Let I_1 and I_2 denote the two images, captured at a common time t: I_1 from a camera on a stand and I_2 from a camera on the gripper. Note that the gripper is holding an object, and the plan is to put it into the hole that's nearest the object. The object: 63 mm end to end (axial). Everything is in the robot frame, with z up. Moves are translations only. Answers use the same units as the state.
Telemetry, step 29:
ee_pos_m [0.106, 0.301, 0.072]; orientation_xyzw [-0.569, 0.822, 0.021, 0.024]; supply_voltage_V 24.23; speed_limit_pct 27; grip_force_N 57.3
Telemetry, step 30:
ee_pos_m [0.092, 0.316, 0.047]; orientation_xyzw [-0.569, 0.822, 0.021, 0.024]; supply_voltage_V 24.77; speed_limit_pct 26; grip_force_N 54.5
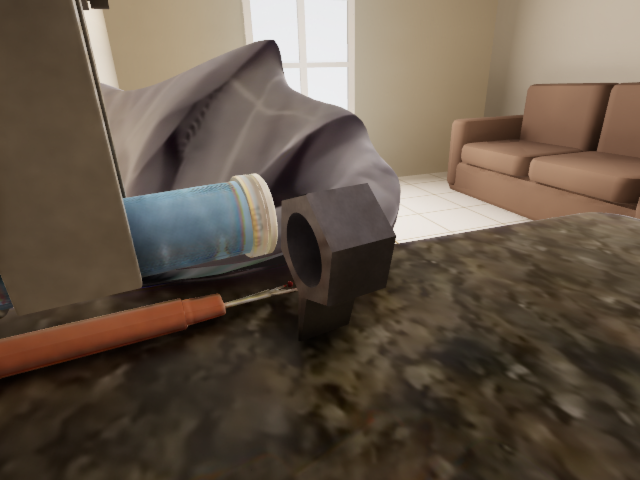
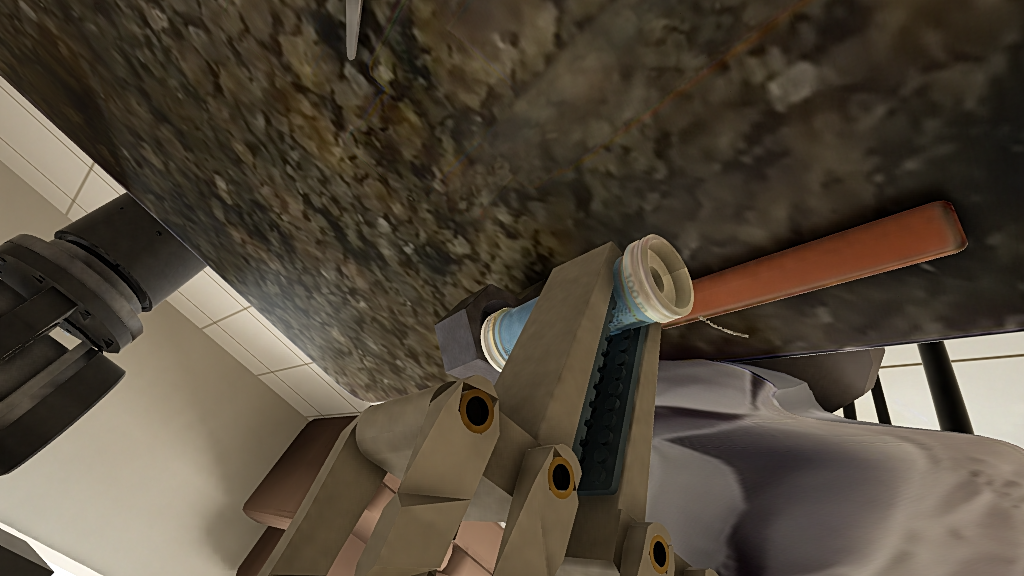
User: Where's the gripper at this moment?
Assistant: [0.092, 0.316, 0.047]
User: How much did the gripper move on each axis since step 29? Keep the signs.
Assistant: [-0.014, 0.015, -0.025]
